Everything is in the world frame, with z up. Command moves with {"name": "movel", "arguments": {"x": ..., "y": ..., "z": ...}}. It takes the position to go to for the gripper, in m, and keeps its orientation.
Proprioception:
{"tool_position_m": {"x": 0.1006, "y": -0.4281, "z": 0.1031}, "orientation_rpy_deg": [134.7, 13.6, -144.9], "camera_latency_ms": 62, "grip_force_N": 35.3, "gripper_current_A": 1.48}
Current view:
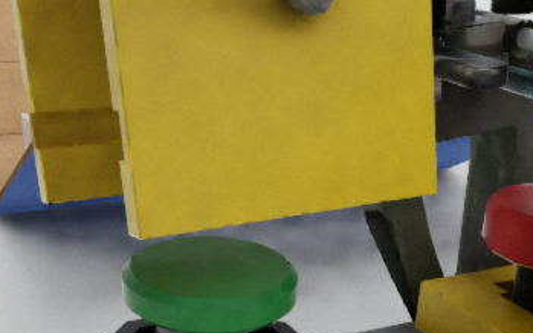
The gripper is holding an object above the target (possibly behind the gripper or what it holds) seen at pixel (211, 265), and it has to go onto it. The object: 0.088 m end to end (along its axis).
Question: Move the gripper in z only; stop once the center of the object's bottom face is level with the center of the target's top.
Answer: {"name": "movel", "arguments": {"x": 0.1006, "y": -0.4281, "z": 0.0906}}
